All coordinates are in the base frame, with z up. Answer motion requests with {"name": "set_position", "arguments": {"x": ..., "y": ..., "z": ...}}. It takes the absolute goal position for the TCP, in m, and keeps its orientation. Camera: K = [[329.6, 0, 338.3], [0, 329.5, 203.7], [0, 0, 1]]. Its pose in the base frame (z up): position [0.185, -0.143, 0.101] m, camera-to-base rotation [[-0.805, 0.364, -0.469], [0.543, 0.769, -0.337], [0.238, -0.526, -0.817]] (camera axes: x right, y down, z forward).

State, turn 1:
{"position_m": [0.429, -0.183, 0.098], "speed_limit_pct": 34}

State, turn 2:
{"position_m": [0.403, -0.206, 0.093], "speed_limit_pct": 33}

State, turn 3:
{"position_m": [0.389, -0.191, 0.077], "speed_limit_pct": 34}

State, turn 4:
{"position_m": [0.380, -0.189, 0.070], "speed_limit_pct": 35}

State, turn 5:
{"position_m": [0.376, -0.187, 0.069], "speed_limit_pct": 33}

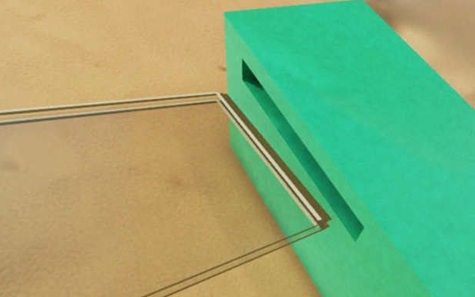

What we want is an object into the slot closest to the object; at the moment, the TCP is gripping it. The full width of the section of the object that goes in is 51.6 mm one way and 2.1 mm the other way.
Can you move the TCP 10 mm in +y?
{"name": "set_position", "arguments": {"x": 0.376, "y": -0.177, "z": 0.069}}
